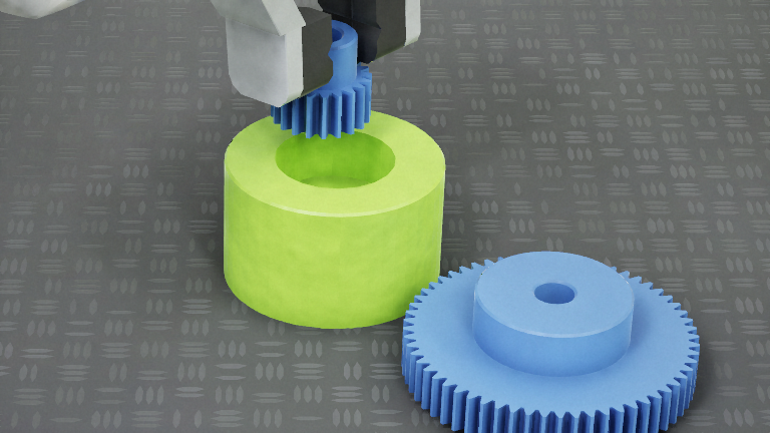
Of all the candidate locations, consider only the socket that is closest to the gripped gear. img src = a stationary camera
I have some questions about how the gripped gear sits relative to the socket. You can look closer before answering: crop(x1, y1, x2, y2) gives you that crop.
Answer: crop(160, 0, 460, 300)
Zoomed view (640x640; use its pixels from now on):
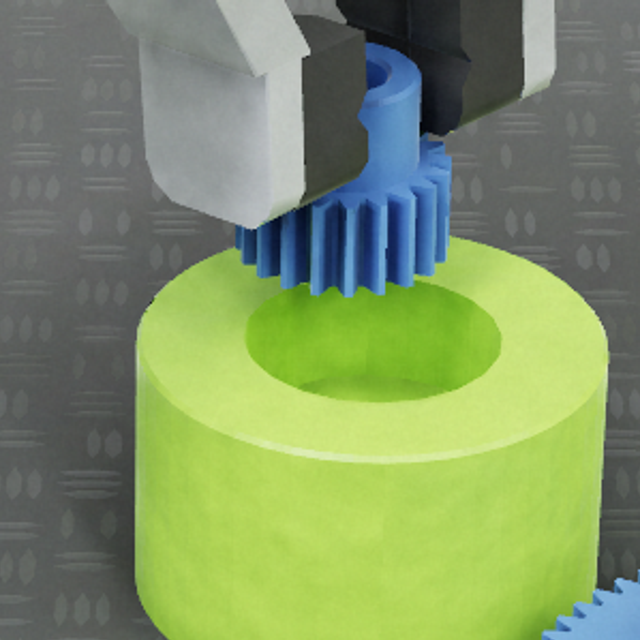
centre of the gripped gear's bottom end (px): x=342, y=246
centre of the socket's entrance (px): x=373, y=337
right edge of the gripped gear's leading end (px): x=448, y=248
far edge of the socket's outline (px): x=374, y=275
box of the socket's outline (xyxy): [244, 275, 501, 402]
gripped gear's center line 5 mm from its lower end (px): x=343, y=203
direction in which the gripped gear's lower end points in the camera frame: [-0.03, 0.86, 0.50]
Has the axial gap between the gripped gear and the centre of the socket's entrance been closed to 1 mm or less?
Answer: no
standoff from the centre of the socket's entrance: 6 mm
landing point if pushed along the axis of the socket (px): x=340, y=300
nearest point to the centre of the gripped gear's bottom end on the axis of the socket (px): x=374, y=283
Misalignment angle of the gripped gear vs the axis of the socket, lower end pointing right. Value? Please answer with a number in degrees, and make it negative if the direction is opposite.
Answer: 0
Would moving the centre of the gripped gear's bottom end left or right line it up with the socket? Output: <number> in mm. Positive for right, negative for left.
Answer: 3
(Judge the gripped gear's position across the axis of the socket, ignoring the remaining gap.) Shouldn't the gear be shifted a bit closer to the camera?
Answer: Yes
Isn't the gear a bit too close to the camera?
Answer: No
